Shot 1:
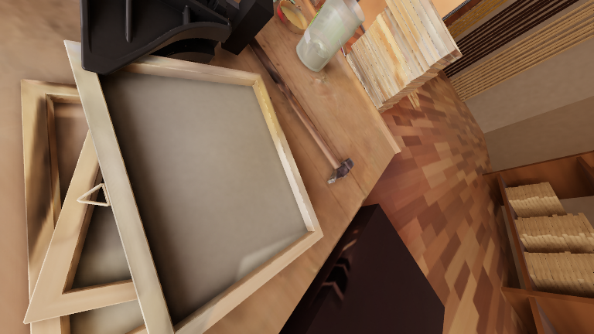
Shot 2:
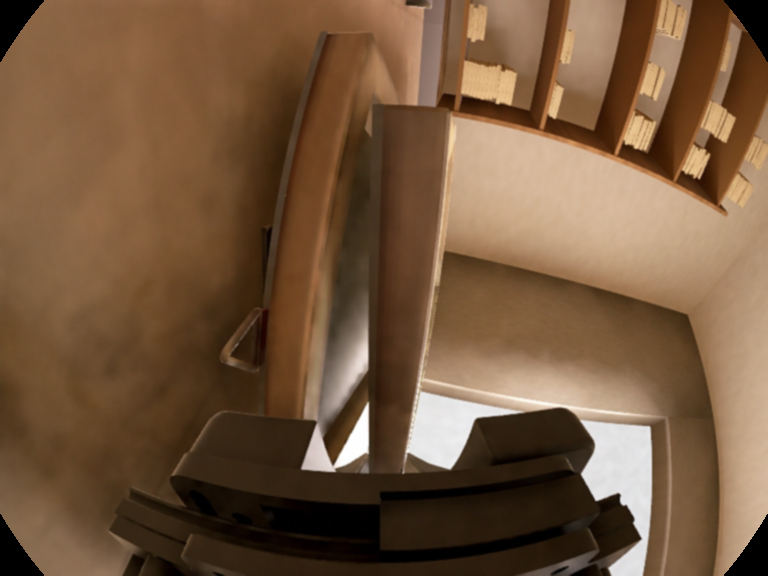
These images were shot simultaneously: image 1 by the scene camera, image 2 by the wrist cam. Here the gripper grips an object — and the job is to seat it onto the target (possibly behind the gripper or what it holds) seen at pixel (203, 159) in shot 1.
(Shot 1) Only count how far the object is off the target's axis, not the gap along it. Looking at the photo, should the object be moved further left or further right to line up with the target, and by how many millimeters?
Further left, 16.2 mm
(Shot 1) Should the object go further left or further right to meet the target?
left
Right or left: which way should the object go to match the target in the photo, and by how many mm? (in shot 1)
Left, 16.2 mm
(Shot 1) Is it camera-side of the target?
Yes.
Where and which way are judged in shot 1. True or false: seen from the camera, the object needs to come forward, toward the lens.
False
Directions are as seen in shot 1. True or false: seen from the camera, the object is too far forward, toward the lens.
True
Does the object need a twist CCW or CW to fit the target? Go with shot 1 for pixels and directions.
It needs a 21° twist CW.
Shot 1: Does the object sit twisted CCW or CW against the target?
It sits twisted 21° CCW.
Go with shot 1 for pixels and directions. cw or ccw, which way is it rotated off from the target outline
ccw
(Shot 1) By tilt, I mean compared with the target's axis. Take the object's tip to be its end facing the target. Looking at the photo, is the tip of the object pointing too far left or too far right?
It's pointing too far left.
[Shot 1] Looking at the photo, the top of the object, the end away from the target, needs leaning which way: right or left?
left
